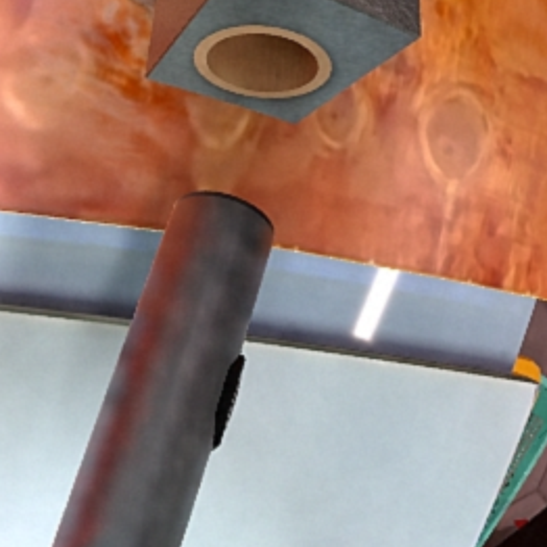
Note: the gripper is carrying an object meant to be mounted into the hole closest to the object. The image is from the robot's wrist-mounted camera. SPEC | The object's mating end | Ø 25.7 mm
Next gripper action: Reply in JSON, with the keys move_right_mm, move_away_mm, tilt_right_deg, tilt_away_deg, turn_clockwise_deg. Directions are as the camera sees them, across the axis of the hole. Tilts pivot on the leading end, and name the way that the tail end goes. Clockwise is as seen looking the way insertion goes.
{"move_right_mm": 5.8, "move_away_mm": -15.8, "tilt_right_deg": 10, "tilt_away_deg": 13, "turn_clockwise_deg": 0}
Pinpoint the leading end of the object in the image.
(224, 221)
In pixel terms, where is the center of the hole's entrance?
(262, 64)
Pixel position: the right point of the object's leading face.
(275, 235)
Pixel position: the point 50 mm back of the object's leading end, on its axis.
(162, 409)
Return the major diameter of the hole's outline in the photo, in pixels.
113 px
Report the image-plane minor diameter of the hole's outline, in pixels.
58 px
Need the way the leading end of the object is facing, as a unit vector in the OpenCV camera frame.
[0.31, -0.91, 0.28]
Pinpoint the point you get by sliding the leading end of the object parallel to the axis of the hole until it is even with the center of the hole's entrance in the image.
(236, 93)
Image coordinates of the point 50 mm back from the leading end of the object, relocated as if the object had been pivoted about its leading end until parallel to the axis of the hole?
(202, 425)
